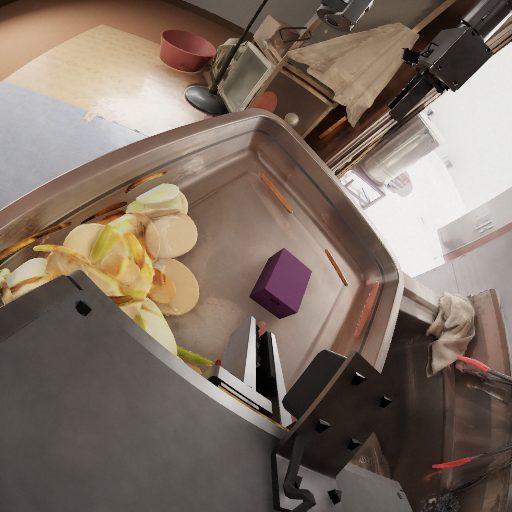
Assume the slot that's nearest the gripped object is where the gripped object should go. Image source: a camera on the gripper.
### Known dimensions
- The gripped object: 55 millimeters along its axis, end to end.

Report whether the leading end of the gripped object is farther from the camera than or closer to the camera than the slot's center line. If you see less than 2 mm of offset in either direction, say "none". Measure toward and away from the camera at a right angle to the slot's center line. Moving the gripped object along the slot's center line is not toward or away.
Closer

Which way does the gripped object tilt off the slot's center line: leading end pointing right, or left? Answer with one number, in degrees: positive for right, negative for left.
+3

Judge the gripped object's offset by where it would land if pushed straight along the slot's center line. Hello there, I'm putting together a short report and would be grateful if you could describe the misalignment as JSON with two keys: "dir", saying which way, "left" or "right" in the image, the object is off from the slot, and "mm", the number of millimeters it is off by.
{"dir": "left", "mm": 1}

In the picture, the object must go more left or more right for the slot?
More right

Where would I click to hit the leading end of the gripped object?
(263, 321)

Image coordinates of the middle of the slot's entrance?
(274, 301)

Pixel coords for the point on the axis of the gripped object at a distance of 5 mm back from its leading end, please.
(260, 327)

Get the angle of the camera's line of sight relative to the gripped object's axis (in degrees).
64°

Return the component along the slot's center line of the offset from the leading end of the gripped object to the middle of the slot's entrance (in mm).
22 mm

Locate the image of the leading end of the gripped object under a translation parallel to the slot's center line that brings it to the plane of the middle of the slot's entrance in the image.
(274, 297)

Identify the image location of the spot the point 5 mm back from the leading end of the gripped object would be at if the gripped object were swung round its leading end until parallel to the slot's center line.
(261, 327)
